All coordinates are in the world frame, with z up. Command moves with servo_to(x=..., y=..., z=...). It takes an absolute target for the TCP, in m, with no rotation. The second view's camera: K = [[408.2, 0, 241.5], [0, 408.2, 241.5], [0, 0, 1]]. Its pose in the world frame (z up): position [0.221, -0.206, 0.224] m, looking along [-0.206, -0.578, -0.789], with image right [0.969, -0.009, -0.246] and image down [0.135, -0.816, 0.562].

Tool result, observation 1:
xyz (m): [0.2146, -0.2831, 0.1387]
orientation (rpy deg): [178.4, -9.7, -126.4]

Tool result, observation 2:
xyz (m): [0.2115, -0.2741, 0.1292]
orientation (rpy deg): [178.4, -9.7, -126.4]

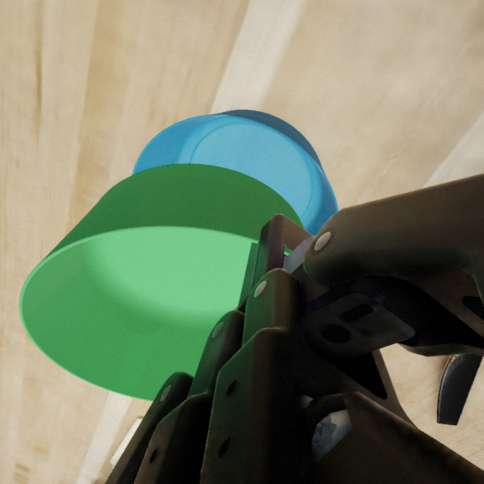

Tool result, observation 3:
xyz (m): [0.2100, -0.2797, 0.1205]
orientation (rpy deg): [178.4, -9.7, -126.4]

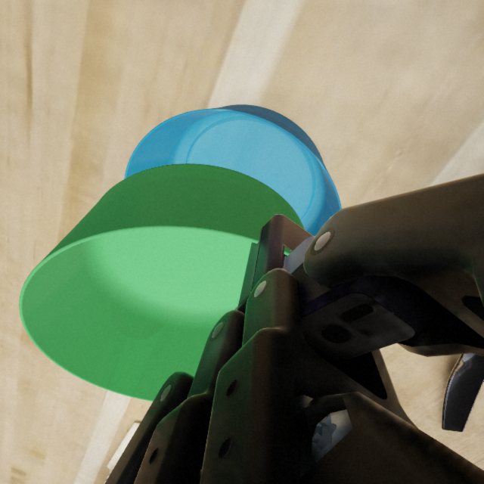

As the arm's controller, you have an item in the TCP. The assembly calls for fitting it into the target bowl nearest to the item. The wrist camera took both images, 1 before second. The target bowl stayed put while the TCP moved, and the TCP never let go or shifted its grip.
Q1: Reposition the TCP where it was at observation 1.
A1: servo_to(x=0.2146, y=-0.2831, z=0.1387)
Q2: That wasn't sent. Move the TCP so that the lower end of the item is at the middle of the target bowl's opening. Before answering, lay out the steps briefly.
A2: Now at [0.2100, -0.2797, 0.1205]
Move by [0.0030, -0.0065, -0.0351]
x: 0.2100 + 0.0030 = 0.2130
y: -0.2797 - 0.0065 = -0.2862
z: 0.1205 - 0.0351 = 0.0854
Final answer: servo_to(x=0.2130, y=-0.2862, z=0.0854)
